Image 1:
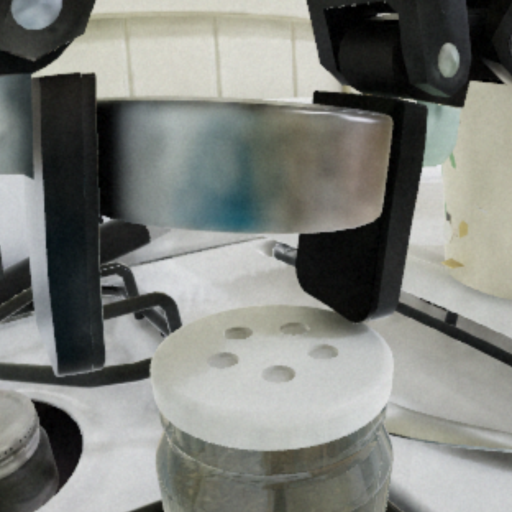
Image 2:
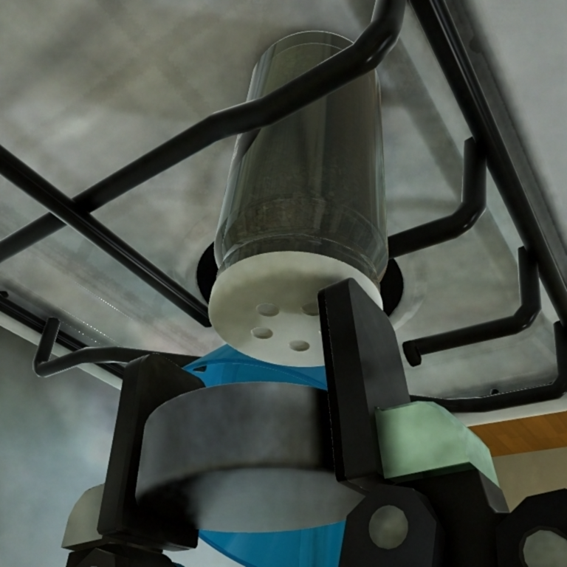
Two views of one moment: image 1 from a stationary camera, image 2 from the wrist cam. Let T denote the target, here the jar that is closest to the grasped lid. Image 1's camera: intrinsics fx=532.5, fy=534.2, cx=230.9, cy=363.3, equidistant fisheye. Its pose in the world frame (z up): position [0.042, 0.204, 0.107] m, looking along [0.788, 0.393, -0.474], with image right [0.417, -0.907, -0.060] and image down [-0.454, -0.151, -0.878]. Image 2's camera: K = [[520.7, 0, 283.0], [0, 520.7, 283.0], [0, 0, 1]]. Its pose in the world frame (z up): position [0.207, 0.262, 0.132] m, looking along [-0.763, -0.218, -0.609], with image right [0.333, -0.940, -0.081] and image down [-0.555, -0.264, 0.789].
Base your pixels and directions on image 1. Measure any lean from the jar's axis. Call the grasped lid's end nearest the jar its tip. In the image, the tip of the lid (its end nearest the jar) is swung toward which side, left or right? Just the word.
left
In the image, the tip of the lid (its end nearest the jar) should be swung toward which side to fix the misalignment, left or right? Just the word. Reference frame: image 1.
right
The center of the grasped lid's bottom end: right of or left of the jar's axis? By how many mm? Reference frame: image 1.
Left, 5.3 mm
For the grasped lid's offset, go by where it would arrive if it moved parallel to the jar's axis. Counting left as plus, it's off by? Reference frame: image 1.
5.3 mm
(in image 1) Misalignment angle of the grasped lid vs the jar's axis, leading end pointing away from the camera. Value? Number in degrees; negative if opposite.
+1
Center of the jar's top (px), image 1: (271, 347)
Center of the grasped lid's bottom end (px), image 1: (229, 195)
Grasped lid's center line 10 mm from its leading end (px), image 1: (232, 127)
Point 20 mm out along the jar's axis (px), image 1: (267, 225)
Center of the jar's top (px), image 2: (294, 326)
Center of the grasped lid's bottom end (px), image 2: (258, 430)
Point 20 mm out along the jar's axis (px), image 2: (287, 410)
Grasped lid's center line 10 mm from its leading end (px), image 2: (258, 483)
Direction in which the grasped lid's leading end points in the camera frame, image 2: [-0.03, -0.79, 0.61]
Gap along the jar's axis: 24.6 mm
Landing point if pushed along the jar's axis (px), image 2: (270, 325)
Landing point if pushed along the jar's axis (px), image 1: (238, 348)
